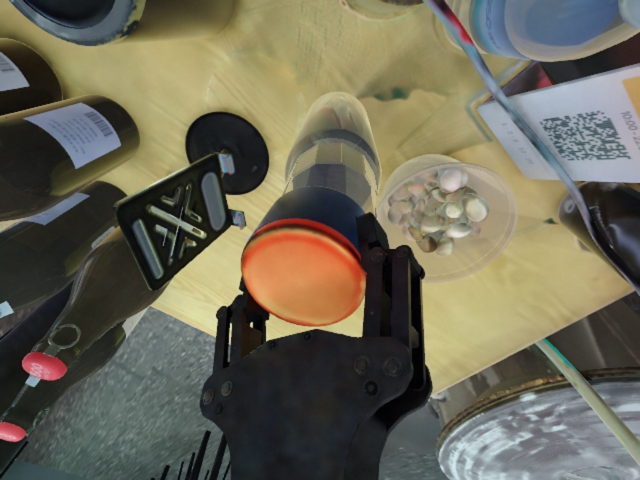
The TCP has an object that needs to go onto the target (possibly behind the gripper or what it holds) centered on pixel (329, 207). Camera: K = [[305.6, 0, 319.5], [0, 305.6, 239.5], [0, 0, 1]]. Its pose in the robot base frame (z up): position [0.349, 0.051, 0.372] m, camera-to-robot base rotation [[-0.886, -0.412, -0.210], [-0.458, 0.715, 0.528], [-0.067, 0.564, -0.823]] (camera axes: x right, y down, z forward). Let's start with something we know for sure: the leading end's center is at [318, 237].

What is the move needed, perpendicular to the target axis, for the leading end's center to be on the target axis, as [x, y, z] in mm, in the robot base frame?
[1.1, -14.5, 0.0]

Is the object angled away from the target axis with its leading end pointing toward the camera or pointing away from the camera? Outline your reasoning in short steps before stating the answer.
Leading end at [318, 237]
30 mm back along its center line: [306, 267]
If it were straight, that would be at [314, 271]
The difference has a component of 1.8 px toward the camera
At about 1.56 px/mm, that's 1.8 / 1.56 = 1.2 mm
Its back end leans asin(1.2 / 30) = 2° that way, so its leading end points away from the camera
Answer: Away

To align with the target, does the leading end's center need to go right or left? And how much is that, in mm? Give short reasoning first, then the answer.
Leading end at [318, 237], target at [329, 207]
Gap along the axis ≈ 11.3 mm
Pushed straight on, it lands at [320, 226]
Its miss has a component of 7.6 px left
Scale that way ≈ 1.69 px/mm
Offset = 7.6 / 1.69 = 4.5 mm
Answer: Right, 4.5 mm

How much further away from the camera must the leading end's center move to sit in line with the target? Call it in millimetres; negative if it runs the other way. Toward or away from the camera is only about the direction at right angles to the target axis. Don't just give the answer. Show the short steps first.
Leading end at [318, 237], target at [329, 207]
Gap along the axis ≈ 11.3 mm
Pushed straight on, it lands at [320, 226]
Its miss has a component of 20.2 px away from the camera
Scale that way ≈ 1.46 px/mm
Offset = 20.2 / 1.46 = 13.8 mm
Answer: -13.8

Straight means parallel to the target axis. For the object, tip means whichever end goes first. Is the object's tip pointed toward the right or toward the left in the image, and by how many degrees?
Toward the right, 8°

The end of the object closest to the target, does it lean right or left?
It leans right.

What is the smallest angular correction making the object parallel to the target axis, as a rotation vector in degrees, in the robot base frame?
[1, -8, 0]
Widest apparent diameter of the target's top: 97 px
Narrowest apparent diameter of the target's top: 85 px
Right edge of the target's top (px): [378, 212]
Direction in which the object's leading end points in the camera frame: [0.20, -0.51, 0.84]
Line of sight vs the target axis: 28°
